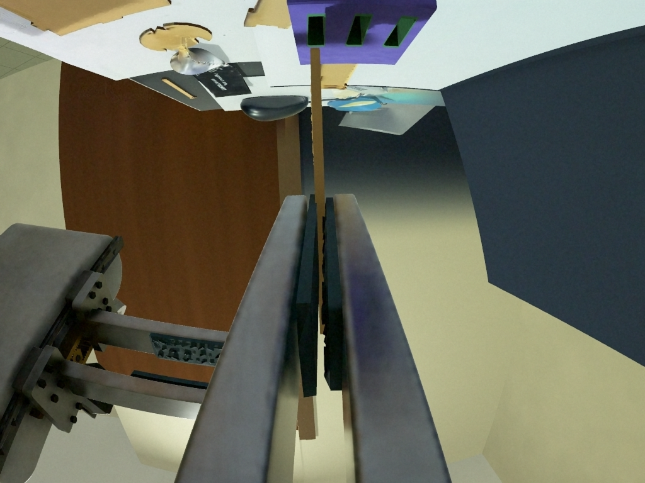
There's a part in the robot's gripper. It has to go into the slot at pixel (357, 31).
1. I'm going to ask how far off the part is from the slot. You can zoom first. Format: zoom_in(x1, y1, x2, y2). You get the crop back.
zoom_in(130, 0, 480, 350)
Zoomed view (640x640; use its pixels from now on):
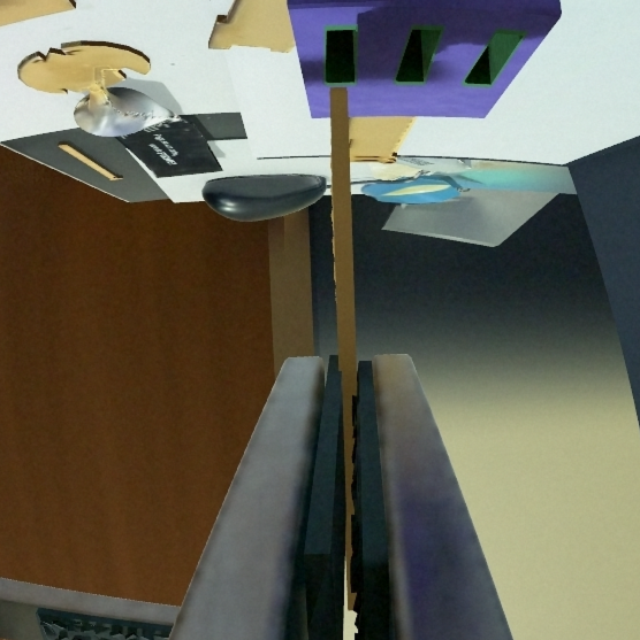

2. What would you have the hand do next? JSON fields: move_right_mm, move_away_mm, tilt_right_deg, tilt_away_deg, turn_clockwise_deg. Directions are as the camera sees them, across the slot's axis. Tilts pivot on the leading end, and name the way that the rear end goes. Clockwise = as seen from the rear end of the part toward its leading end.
{"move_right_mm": 12.8, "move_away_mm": 4.8, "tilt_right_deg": 0, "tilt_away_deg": 0, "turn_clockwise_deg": 0}

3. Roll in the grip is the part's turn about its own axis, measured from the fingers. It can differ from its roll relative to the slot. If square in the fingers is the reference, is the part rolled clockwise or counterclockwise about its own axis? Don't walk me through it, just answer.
clockwise
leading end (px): x=338, y=97
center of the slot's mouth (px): x=415, y=58
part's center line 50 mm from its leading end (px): x=348, y=406
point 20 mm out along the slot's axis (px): x=421, y=167
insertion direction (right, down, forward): [-0.03, -0.98, -0.22]
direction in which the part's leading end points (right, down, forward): [-0.03, -0.97, -0.22]
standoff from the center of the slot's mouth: 8.8 mm
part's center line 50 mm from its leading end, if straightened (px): x=347, y=407
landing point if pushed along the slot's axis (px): x=337, y=49
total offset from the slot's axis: 13.7 mm
